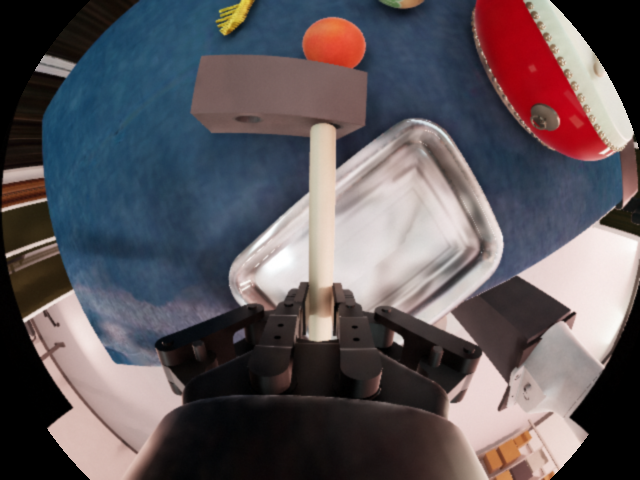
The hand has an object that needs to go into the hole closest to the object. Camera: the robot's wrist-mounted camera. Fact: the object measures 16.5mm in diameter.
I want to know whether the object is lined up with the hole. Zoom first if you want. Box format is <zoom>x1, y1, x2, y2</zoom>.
<zoom>280, 90, 390, 200</zoom>
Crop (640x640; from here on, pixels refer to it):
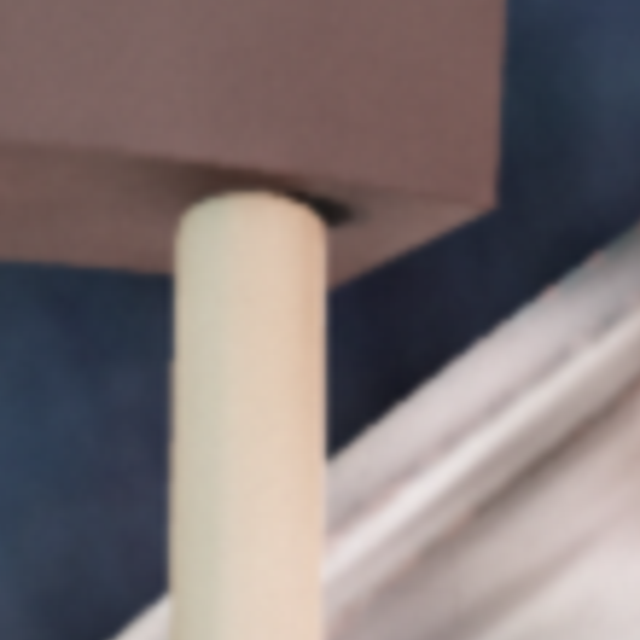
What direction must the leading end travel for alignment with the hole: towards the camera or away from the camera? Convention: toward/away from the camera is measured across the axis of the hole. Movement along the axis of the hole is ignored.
away
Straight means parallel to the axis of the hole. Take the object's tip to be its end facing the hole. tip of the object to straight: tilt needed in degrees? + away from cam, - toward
-5°
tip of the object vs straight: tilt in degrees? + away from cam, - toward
+5°
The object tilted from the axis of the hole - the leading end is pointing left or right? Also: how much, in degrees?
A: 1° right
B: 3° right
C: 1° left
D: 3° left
D
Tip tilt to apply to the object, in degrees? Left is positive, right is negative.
-3°
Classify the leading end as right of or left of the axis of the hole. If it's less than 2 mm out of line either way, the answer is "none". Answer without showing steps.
left
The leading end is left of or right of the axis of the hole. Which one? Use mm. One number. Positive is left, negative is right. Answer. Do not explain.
3.5
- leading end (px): (251, 207)
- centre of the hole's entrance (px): (281, 210)
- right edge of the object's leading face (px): (317, 209)
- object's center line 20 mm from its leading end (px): (249, 375)
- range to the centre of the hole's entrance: 16.5 cm
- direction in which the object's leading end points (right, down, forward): [0.01, -0.99, -0.16]
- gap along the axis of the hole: 2.3 mm
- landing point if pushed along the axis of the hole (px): (252, 188)
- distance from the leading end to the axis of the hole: 9.8 mm
